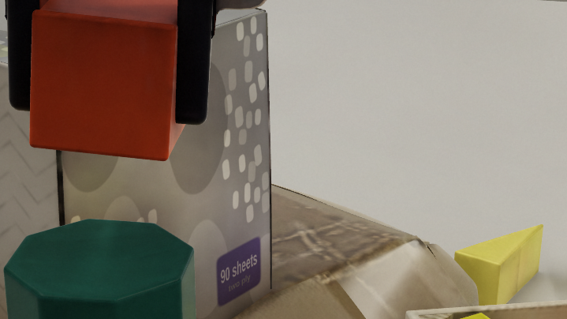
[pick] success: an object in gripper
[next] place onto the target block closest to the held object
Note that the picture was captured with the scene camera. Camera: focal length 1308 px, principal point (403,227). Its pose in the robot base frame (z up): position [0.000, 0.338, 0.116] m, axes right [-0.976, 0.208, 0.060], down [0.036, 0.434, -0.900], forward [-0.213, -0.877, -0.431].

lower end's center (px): (111,136)
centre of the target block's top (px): (100,255)
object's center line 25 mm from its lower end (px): (116,22)
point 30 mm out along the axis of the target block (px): (94,125)
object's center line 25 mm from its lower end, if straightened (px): (107,24)
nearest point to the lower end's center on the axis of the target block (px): (96,158)
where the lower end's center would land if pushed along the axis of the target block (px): (115,230)
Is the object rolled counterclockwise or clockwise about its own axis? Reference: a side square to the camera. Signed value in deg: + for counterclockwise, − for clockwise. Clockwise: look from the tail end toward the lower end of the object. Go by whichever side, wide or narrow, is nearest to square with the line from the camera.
-10
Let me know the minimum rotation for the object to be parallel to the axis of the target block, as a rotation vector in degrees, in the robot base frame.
[-6, 4, 0]
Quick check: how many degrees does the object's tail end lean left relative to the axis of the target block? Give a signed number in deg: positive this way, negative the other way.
-5
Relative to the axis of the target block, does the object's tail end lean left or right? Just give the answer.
right
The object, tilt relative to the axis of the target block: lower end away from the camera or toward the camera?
toward
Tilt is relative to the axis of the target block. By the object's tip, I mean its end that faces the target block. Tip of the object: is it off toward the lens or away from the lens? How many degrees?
Toward the lens, 6°
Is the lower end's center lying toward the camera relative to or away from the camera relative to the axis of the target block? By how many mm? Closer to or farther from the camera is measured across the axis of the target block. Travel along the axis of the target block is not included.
away, 12 mm
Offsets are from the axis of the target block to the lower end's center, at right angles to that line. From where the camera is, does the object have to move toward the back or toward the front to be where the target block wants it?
front
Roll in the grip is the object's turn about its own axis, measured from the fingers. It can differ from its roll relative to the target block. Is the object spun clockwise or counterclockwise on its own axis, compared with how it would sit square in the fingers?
clockwise
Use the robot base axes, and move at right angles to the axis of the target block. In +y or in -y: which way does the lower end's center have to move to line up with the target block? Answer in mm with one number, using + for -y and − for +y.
-12
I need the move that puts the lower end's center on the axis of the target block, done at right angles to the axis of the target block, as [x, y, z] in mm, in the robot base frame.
[3.2, 11.9, 0.0]
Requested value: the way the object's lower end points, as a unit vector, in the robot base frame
[0.08, 0.10, -0.99]
